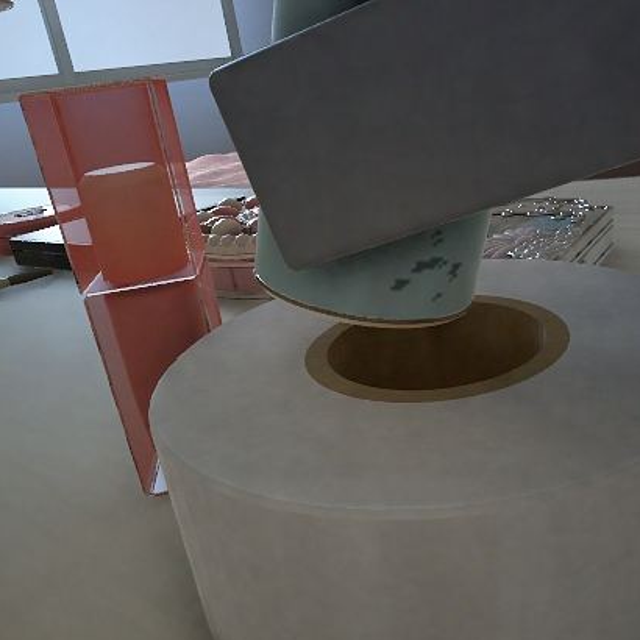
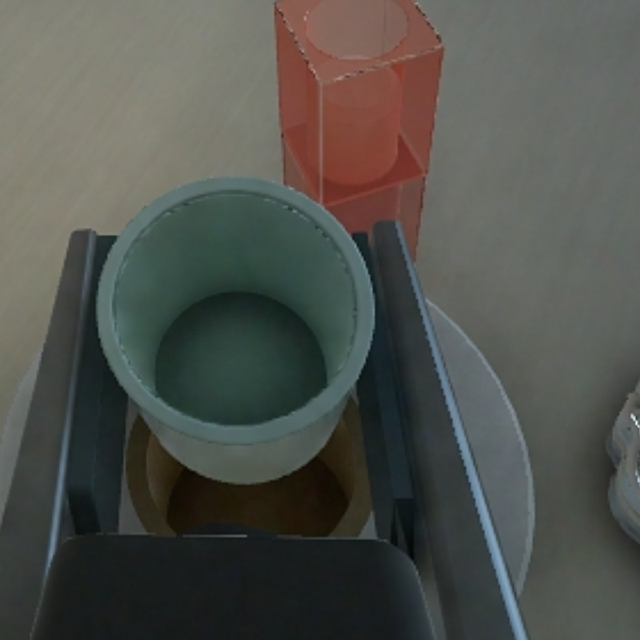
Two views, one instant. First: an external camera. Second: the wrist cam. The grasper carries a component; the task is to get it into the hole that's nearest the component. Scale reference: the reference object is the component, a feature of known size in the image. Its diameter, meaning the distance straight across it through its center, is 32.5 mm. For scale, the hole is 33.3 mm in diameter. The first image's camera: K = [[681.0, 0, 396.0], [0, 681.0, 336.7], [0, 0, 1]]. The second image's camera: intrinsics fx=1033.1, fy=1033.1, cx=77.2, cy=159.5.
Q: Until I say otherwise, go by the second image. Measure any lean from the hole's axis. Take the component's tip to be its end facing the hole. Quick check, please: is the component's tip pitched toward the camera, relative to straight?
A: No

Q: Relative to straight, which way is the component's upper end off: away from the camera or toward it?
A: Its upper end is off toward the camera.

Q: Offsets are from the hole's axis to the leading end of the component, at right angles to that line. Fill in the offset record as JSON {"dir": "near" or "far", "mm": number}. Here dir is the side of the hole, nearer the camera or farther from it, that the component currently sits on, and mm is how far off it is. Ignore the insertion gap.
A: {"dir": "far", "mm": 9.6}

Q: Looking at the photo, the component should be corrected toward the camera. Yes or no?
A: Yes

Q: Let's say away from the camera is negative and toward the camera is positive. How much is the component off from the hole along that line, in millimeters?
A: -9.6 mm
